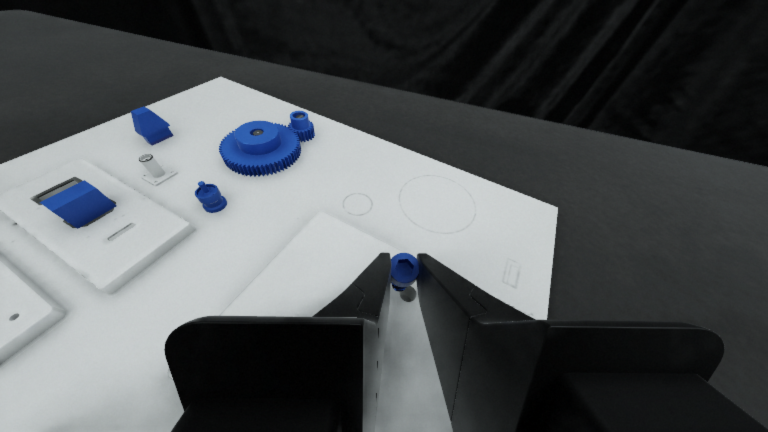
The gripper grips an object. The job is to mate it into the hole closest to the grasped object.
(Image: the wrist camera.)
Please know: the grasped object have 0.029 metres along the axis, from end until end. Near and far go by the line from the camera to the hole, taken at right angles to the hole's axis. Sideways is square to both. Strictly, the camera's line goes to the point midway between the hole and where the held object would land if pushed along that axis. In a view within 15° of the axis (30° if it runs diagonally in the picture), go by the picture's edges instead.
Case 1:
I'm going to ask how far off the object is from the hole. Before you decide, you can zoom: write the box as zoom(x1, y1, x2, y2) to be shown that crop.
zoom(350, 220, 450, 320)
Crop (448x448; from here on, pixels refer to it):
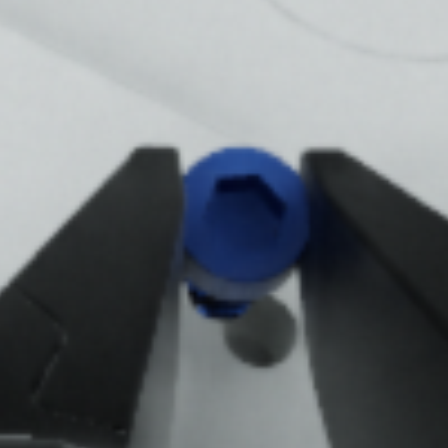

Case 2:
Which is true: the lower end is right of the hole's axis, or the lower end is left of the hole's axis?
Left

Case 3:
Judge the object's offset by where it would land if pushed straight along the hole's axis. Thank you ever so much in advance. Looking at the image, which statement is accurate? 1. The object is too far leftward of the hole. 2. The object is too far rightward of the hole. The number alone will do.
1

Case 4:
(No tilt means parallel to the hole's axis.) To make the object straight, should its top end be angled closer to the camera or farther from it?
It should be angled farther from the camera.

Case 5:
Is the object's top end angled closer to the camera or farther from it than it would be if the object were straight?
It's angled closer to the camera.
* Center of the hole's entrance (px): (259, 329)
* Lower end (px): (220, 283)
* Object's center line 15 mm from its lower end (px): (231, 249)
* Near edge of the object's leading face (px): (207, 318)
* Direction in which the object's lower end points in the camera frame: [-0.02, 0.47, 0.88]
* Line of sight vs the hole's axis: 23.8 degrees
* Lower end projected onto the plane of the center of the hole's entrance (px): (211, 314)
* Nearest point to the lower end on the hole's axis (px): (272, 298)
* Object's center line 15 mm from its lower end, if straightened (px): (239, 223)
